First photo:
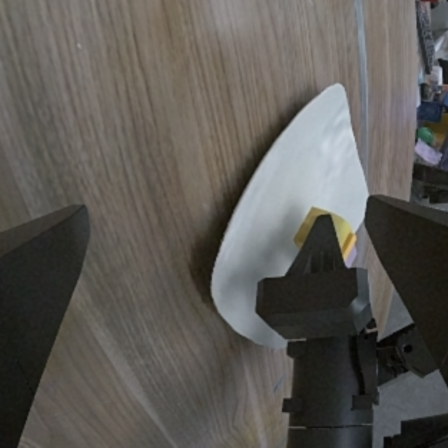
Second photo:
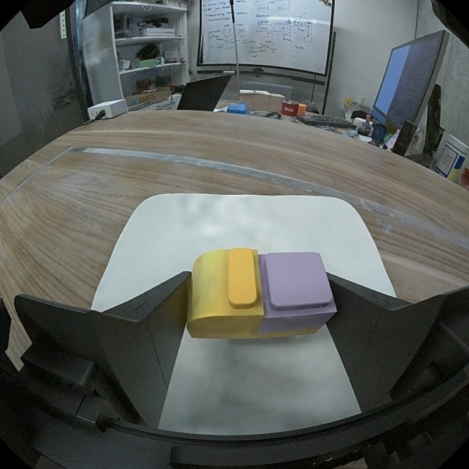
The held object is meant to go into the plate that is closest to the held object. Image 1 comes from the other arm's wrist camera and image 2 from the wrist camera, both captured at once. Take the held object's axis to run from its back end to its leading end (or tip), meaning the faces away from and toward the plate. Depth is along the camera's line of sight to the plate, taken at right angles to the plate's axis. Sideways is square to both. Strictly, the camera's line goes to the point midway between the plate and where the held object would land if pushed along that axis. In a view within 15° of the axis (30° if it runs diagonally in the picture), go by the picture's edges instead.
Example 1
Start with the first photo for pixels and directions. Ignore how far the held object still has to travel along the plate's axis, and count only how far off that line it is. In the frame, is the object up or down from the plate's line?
It's down from the line in the frame.
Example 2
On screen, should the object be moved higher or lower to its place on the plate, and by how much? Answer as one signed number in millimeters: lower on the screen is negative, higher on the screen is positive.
+7.6 mm
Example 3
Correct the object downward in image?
No
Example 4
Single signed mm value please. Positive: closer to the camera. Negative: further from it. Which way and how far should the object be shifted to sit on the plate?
-3.8
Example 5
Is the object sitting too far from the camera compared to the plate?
No
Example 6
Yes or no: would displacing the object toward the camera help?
No
